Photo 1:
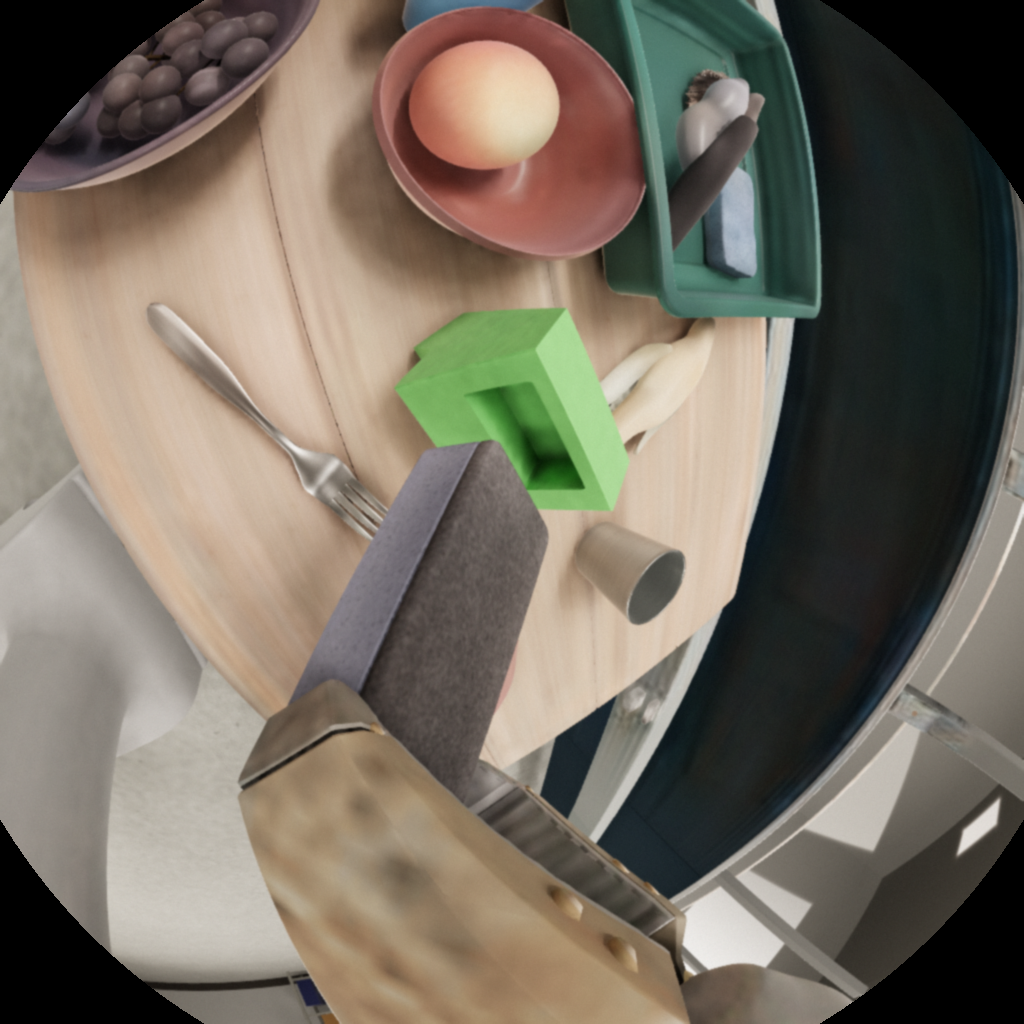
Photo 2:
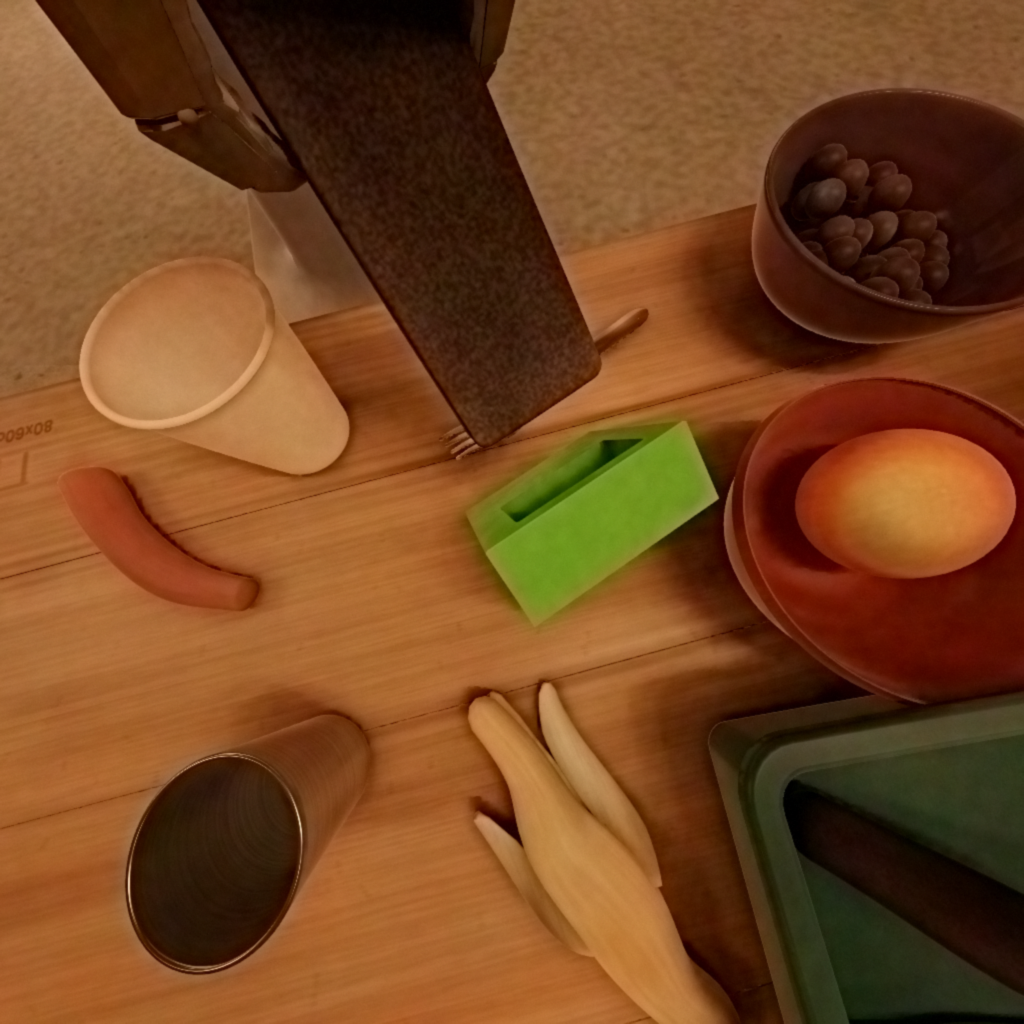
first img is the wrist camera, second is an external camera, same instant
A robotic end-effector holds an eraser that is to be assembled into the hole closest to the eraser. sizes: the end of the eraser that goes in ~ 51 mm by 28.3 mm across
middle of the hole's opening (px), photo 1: [527, 442]
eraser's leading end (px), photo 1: [493, 490]
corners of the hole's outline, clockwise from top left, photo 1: [463, 394], [531, 380], [586, 489], [523, 490]
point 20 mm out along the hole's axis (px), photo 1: [506, 478]
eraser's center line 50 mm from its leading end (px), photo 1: [441, 614]
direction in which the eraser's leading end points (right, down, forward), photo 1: [0.29, -0.77, 0.57]
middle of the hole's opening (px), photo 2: [565, 476]
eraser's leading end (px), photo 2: [533, 411]
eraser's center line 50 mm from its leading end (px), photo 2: [459, 272]
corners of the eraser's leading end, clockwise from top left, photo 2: [474, 441], [572, 378], [603, 376], [485, 451]
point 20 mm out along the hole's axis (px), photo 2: [540, 431]
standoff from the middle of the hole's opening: 27.5 mm
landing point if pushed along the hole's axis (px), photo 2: [567, 474]
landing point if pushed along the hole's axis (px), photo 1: [523, 440]
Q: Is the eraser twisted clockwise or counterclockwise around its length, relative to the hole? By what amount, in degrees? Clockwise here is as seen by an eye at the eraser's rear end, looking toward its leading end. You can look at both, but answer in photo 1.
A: clockwise, 4°
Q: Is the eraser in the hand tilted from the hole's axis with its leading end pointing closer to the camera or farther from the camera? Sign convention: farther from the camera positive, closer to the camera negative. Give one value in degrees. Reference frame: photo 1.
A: 5
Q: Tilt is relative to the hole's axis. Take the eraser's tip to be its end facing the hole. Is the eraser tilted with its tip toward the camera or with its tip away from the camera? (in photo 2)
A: It's tilted 7° with its tip away from the camera.
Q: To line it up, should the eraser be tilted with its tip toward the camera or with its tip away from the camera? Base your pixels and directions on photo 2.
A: Tilt it 7° with its tip toward the camera.
